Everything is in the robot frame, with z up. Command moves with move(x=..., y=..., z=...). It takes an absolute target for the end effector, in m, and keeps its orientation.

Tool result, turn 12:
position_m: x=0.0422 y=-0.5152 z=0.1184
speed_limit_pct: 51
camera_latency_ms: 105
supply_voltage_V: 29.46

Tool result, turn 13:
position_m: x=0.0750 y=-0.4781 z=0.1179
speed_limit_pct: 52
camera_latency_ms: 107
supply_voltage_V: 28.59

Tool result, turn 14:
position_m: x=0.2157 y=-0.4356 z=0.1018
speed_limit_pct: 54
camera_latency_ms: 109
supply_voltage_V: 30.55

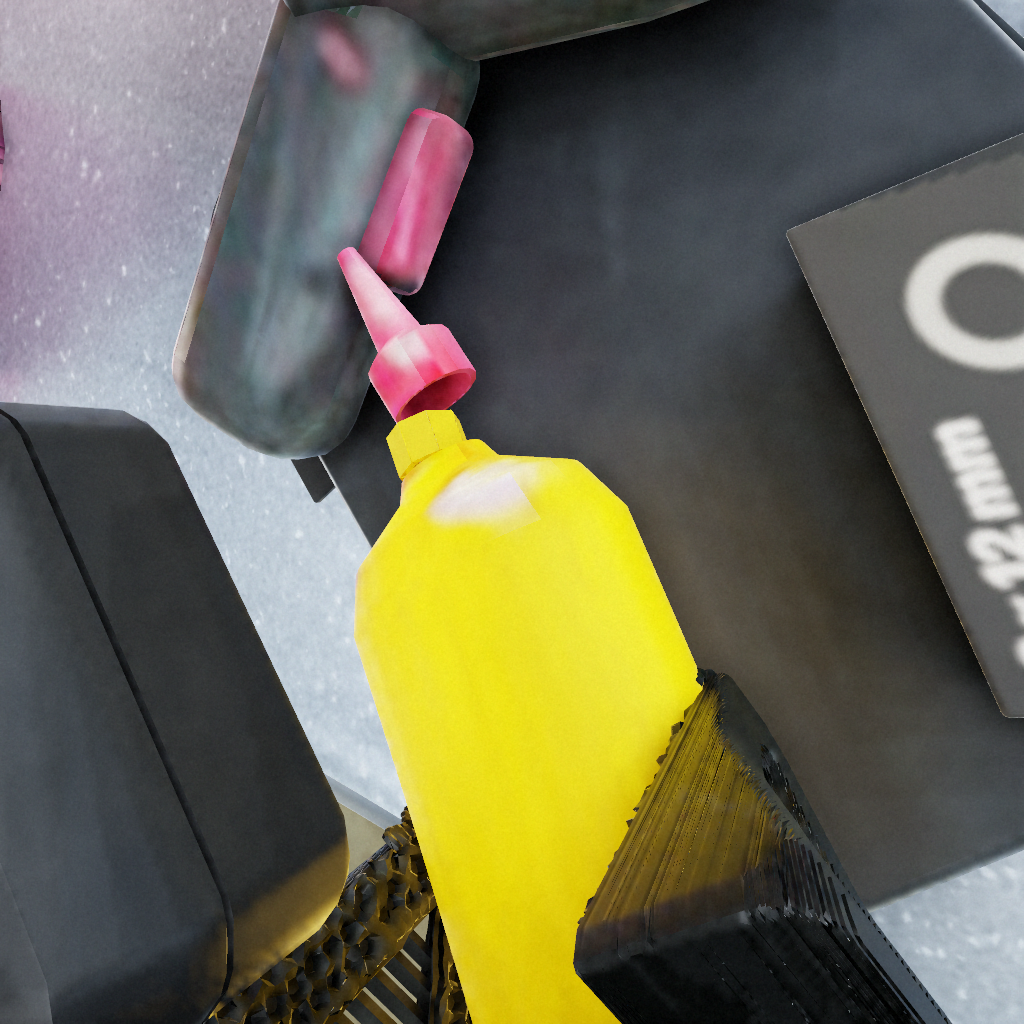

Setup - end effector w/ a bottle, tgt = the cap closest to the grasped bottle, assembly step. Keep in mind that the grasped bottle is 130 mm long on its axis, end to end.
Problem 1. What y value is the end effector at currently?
-0.4356 m
